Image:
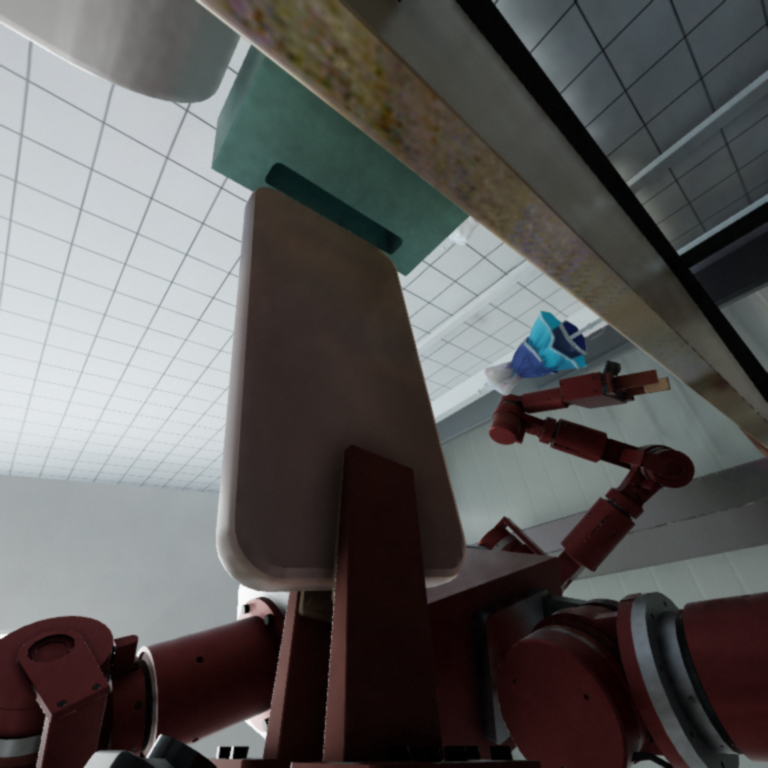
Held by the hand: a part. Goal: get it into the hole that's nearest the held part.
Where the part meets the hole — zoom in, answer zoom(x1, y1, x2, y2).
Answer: zoom(80, 70, 520, 510)
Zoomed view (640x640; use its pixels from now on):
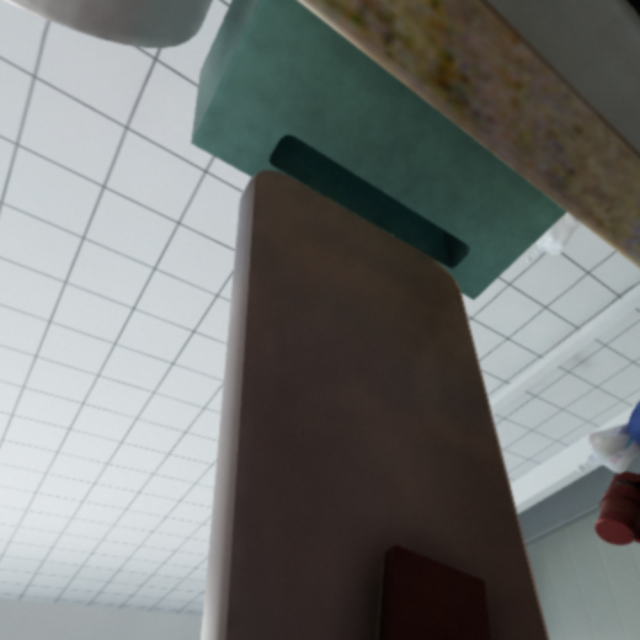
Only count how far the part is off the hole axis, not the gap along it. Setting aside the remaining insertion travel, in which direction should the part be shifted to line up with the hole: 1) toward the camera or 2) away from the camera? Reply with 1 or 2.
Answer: 2
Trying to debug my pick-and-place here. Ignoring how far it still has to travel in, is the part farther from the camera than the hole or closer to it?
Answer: Closer
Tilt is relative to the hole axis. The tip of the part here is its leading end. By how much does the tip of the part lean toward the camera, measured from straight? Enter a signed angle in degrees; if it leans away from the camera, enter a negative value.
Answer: -4.0°
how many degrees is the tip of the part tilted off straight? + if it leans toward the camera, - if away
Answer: -4.0°
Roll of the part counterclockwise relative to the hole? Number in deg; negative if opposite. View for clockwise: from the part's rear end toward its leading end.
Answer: +1.4
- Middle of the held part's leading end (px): [358, 230]
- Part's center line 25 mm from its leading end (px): [364, 276]
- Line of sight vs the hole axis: 36.0°
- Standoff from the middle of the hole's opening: 14.2 mm
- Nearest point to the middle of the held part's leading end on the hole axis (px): [383, 235]
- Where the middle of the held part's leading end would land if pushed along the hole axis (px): [355, 204]
